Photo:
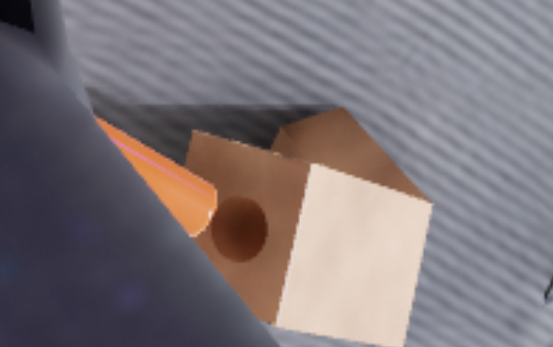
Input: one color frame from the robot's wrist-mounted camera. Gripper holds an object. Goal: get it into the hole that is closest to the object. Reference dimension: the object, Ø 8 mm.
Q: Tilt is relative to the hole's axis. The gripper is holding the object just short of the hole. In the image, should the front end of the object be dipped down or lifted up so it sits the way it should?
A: up

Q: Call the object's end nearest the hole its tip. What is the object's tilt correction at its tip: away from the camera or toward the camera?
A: The tip needs 27.1° away from the camera.

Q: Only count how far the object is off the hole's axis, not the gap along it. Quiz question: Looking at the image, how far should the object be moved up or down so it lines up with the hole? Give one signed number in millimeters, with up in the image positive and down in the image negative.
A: -1 mm

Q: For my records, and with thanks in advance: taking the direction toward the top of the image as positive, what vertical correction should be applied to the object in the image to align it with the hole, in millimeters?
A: -1 mm

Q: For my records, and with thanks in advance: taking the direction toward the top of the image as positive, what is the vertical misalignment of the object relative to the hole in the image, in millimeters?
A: +1 mm

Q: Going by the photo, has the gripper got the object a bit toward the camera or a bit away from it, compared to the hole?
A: A bit away from the camera, 2 mm.

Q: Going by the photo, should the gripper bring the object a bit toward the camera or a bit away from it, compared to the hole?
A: A bit toward the camera, 2 mm.

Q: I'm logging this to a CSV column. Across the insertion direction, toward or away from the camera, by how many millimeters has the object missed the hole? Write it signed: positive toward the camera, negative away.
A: -2
